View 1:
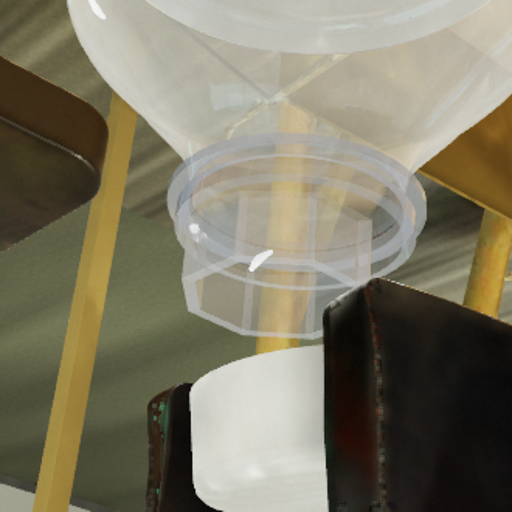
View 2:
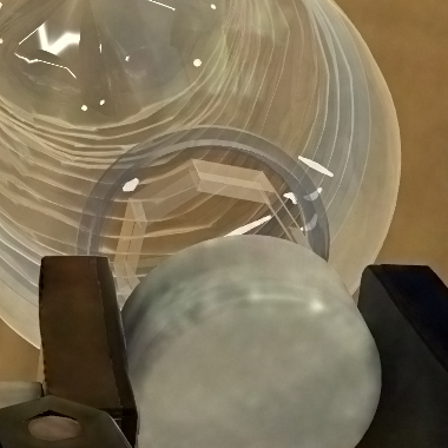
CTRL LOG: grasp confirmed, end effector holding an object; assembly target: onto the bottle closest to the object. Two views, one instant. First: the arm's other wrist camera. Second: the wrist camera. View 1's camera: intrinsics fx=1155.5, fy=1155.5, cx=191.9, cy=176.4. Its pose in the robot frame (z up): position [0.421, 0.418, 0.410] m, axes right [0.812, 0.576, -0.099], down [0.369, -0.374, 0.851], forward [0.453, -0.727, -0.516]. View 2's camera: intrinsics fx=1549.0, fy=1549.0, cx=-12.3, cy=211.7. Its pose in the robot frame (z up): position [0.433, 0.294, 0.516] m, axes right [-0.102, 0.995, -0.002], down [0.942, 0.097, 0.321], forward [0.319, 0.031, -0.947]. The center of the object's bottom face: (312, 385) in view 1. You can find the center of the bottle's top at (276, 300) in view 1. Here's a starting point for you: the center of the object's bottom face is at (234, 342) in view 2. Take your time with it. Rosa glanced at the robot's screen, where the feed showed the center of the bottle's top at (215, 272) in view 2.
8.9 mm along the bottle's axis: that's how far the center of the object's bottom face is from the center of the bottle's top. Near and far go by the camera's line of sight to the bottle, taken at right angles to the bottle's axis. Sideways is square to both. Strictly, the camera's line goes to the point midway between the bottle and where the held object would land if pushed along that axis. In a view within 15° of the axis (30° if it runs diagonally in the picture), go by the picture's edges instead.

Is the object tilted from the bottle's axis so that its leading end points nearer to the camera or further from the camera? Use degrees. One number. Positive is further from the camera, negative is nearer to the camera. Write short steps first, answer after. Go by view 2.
Leading end at (234, 342)
10 mm back along its center line: (251, 398)
If it were straight, that would be at (249, 382)
The difference has a component of 16.7 px further from the camera
At about 8.98 px/mm, that's 16.7 / 8.98 = 1.9 mm
Its back end leans asin(1.9 / 10) = 11° that way, so its leading end points nearer to the camera
=> -11
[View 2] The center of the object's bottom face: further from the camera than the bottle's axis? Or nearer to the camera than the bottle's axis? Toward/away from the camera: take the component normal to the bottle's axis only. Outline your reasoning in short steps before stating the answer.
View 2: leading end at (234, 342), bottle at (215, 272)
View 1: leading end at (312, 385), bottle at (276, 300)
Let g be the gap along the axis, d the offset away from view 2's camera, and s the offset to the right in view 2
s ≈ -0.8 mm
In view 2 it looks 7.7 mm out along the axis: 0.38 g + 0.92 d + 0.01 s = 7.7
In view 1 it looks 8.7 mm out along the axis: 0.9 g + 0.07 d - 0.42 s = 8.7
Solving: g = 8.9 mm, d = 4.7 mm
=> further
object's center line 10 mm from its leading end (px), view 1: (325, 478)
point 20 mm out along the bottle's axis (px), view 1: (264, 478)
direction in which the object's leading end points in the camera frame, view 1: [-0.08, -0.88, 0.46]
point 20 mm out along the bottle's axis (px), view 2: (243, 344)
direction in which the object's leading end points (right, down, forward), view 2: [-0.03, -0.49, 0.87]
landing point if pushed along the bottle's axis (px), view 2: (222, 310)
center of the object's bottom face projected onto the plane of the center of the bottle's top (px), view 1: (316, 309)
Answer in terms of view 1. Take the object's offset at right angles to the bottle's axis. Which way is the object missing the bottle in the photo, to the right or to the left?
It's missing it to the right.
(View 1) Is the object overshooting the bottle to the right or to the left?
right
